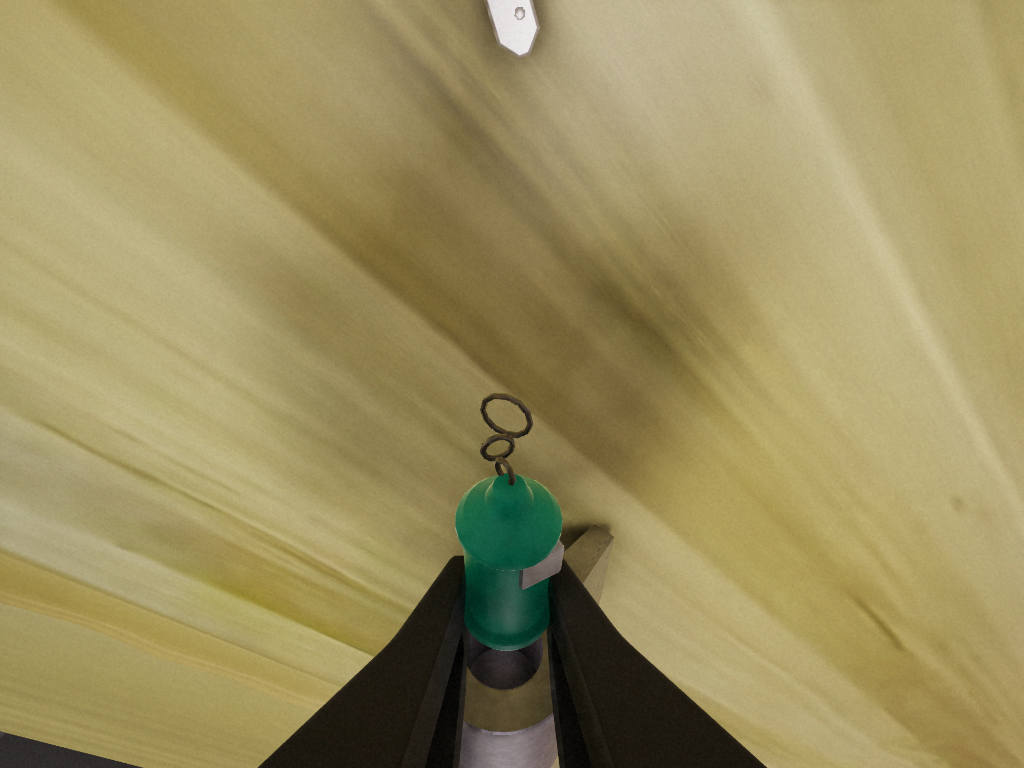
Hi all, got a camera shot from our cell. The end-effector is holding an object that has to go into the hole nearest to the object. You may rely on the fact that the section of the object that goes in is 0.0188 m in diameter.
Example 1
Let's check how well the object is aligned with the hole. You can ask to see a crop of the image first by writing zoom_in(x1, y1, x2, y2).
zoom_in(160, 158, 770, 768)
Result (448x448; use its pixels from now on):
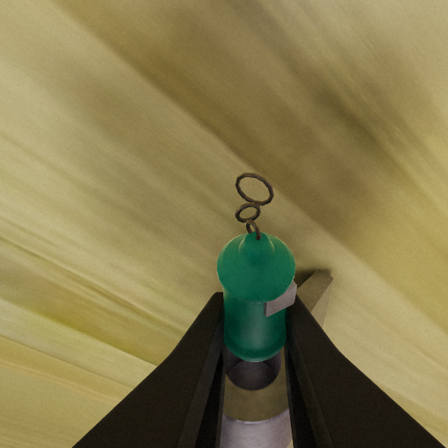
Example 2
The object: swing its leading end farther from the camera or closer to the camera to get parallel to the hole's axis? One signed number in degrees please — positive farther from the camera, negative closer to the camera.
-5.7
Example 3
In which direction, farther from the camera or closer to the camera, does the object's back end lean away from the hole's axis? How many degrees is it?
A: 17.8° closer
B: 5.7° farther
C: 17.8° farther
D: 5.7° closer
D
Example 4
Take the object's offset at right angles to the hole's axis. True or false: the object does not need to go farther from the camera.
False
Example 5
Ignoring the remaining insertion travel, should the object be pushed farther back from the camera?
Yes.
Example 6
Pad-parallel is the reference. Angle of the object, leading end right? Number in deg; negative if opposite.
-1.2
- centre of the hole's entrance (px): (252, 359)
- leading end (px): (254, 327)
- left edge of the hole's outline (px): (223, 358)
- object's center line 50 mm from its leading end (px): (257, 206)
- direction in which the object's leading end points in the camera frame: [-0.02, 0.76, 0.65]
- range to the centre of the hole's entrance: 14.8 cm
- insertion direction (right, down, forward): [-0.02, 0.82, 0.57]
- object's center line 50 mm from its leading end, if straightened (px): (258, 189)
